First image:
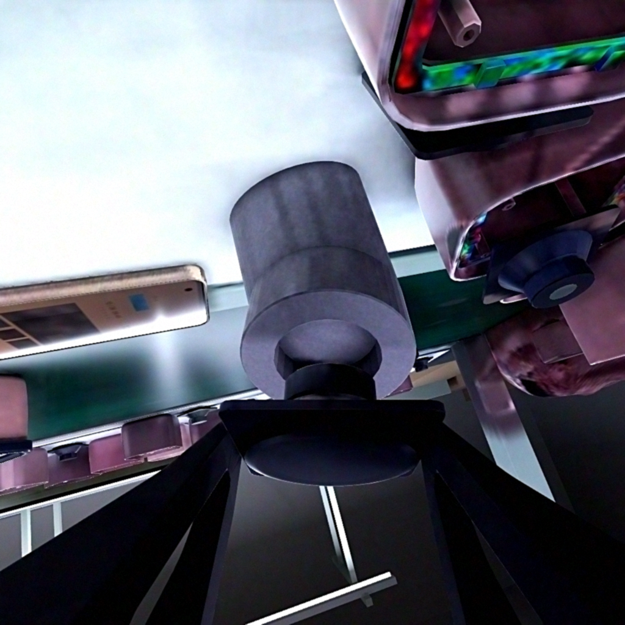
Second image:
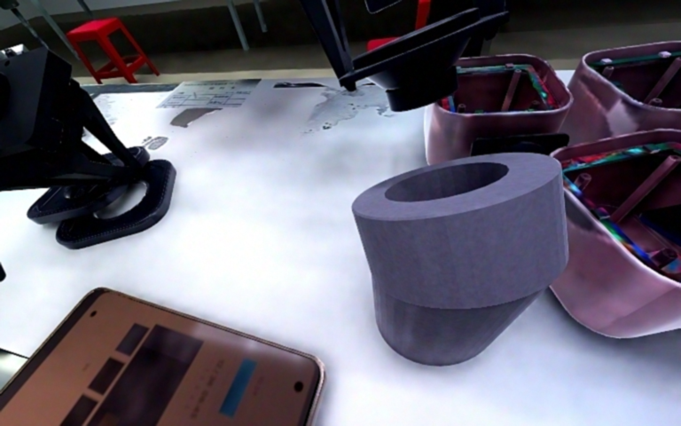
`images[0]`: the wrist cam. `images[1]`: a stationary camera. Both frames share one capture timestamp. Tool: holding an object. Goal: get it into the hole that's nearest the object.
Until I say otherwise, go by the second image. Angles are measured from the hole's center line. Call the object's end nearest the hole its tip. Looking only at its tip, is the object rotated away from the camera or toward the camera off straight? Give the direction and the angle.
Away from the camera, 12.1°

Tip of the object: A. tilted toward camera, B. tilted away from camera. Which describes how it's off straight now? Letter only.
B

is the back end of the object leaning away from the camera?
no

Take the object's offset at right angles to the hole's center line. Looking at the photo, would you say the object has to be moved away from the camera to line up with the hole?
No

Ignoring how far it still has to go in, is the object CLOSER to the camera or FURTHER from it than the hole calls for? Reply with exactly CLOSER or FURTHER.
FURTHER
